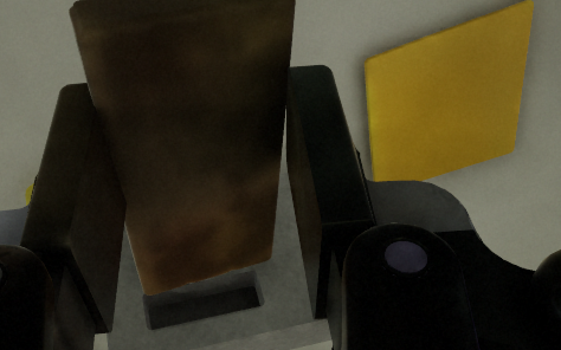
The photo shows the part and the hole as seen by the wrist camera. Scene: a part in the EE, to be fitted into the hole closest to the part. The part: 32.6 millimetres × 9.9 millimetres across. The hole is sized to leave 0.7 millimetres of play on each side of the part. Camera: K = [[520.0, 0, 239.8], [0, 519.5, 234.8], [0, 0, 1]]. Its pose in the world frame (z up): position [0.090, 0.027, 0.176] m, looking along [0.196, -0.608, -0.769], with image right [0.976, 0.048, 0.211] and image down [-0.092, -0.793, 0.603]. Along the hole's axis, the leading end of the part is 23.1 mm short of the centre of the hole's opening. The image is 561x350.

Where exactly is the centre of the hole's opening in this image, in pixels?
(203, 299)
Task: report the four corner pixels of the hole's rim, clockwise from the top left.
(141, 294), (256, 269), (265, 305), (147, 331)
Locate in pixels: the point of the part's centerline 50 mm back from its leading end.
(191, 97)
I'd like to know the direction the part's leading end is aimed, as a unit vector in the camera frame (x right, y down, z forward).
[-0.01, 0.62, 0.79]
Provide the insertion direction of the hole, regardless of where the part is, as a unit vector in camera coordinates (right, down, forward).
[-0.01, 0.47, 0.89]
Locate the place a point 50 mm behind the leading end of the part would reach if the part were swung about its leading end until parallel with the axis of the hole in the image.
(188, 135)
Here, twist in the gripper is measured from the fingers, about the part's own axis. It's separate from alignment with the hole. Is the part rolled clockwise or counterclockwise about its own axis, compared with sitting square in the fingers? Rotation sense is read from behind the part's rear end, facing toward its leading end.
counterclockwise
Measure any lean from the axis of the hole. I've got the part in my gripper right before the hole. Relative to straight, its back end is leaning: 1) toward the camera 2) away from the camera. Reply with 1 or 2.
2
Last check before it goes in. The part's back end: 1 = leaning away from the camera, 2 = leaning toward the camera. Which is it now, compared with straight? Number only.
1
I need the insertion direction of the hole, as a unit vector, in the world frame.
[0.12, -0.91, -0.40]
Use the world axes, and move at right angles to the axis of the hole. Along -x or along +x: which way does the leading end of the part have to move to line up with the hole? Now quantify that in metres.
-x, 0.0017 m
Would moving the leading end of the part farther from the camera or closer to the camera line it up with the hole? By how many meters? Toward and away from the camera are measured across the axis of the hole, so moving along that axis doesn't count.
closer, 0.0004 m
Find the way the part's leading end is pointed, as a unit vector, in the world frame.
[0.09, -0.97, -0.23]
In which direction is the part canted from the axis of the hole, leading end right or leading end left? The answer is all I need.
left
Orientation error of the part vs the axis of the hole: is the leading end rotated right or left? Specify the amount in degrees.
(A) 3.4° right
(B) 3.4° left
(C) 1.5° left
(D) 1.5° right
C
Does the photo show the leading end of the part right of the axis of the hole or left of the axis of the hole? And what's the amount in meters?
right, 0.0017 m
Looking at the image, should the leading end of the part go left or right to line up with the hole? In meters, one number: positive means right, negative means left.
-0.0017
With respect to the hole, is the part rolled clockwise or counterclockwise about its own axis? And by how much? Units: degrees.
counterclockwise, 6.8°
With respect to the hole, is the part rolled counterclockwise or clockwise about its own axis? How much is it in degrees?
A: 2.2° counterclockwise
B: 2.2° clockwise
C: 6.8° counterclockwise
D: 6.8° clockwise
C
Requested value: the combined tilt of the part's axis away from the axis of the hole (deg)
10.4°
